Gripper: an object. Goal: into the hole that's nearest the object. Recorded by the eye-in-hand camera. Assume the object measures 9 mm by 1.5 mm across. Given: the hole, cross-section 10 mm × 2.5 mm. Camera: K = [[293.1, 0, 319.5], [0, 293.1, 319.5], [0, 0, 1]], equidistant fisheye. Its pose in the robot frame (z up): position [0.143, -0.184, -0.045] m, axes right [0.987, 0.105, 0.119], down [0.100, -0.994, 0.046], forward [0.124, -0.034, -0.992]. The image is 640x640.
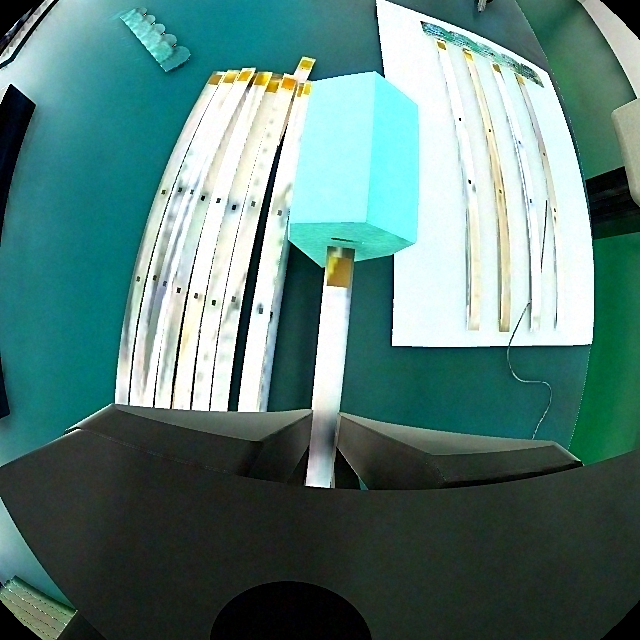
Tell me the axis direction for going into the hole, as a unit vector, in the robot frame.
[0.01, 1.00, 0.00]

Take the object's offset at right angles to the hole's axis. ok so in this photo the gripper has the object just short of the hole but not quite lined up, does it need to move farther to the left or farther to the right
farther to the right

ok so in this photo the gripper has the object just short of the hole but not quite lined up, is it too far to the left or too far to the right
too far to the left

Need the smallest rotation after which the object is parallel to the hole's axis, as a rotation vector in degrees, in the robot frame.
[2, 0, -1]

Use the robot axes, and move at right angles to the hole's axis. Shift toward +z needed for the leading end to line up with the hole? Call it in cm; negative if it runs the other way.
0.6

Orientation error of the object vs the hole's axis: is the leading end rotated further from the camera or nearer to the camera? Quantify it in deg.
Further, 2 degrees

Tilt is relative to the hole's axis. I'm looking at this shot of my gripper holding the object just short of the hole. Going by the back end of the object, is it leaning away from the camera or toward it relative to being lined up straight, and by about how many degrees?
Toward the camera, 2°

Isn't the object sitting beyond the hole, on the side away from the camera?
Yes

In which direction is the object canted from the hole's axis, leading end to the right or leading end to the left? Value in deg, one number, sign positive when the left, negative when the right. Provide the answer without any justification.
1

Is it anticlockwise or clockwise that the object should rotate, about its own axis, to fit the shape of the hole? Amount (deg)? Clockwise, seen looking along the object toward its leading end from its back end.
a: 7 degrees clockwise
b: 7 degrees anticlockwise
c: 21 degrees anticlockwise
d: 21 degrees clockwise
a
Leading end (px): (341, 247)
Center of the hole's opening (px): (347, 240)
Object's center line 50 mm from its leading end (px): (326, 401)
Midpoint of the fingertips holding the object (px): (323, 428)
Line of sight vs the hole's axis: 76 degrees
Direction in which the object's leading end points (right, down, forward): [0.10, -1.00, 0.00]
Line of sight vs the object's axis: 75 degrees
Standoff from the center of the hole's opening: 0.1 cm
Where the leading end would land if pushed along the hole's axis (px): (341, 244)
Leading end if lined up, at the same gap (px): (347, 244)
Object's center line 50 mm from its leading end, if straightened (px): (323, 399)
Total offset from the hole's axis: 0.6 cm
